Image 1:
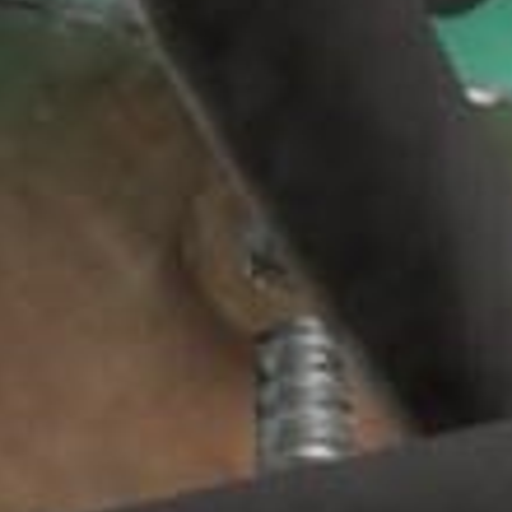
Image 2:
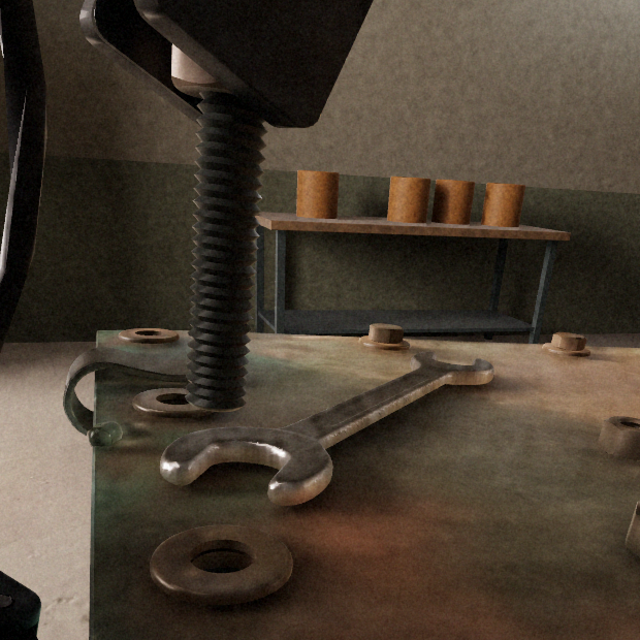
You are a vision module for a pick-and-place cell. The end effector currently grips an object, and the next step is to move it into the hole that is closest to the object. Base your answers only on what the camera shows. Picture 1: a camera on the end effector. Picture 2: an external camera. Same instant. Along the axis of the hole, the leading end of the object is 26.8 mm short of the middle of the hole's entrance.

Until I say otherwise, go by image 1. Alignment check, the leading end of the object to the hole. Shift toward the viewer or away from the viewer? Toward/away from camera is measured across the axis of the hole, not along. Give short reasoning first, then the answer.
Image 1: leading end at [300, 352], hole at [292, 251]
Image 2: leading end at [215, 404], hole at [222, 556]
Let g be the gap along the axis, d the offset away from image 1's camera, and s the offset to the right in image 1
s ≈ 0.3 mm
In image 1 it looks 10.1 mm out along the axis: 0.43 g + 0.9 d = 10.1
In image 2 it looks 23.0 mm out along the axis: 0.86 g + 0.21 d + 0.46 s = 23.0
Solving: g = 27.0 mm, d = -1.7 mm
Answer: Away
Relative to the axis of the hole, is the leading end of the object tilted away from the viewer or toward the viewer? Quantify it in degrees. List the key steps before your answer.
If it were straight, the object would be seen about 29° from end-on
It's seen about 31° from end-on
Its tail end leans 31 - 29 = 2° away from the viewer, so its leading end points toward the viewer
Answer: Toward, 2°
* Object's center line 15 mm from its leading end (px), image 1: [304, 437]
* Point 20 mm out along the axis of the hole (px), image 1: [296, 335]
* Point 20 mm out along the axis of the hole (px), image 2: [225, 446]
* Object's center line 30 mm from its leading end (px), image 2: [228, 186]
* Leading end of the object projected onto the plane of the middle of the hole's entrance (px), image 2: [213, 557]
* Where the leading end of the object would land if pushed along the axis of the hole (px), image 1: [294, 238]
